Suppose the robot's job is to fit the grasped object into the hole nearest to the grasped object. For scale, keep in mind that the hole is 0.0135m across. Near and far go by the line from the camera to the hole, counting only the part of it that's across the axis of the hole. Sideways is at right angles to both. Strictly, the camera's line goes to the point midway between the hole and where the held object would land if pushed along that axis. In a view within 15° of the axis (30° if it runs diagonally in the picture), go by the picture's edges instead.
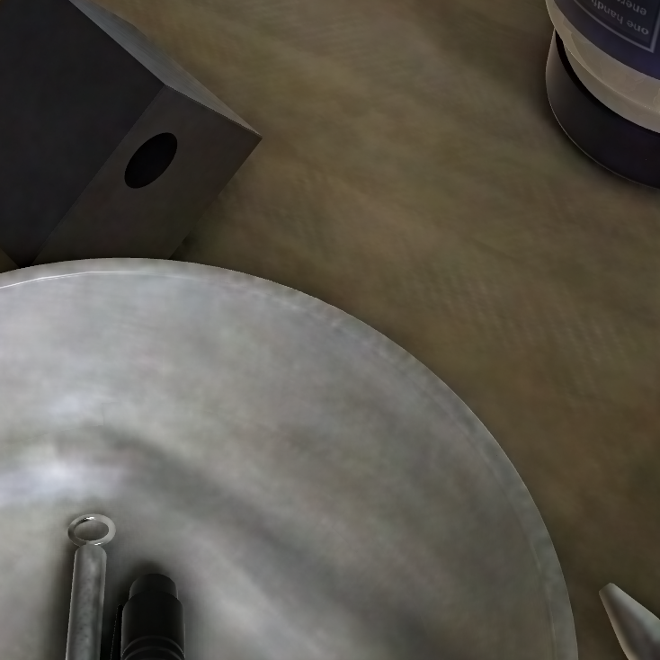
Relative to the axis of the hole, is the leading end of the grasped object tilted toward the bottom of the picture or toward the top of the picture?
Up
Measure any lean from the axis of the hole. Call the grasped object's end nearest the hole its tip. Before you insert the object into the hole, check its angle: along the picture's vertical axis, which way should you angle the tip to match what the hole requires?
Down
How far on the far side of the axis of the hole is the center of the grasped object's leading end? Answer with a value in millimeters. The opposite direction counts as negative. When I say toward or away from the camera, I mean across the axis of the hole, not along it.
+2
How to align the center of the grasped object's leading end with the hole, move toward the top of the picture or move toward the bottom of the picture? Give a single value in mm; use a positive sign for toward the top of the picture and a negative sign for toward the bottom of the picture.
+2
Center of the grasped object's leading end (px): [604, 587]
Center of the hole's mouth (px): [151, 160]
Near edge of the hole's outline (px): [138, 148]
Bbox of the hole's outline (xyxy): [124, 132, 177, 188]
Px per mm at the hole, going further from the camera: 2.5
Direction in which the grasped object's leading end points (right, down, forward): [-0.54, -0.74, 0.40]
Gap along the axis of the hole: 118 mm
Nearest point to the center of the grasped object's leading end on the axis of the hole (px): [609, 578]
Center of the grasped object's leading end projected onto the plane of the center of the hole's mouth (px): [149, 169]
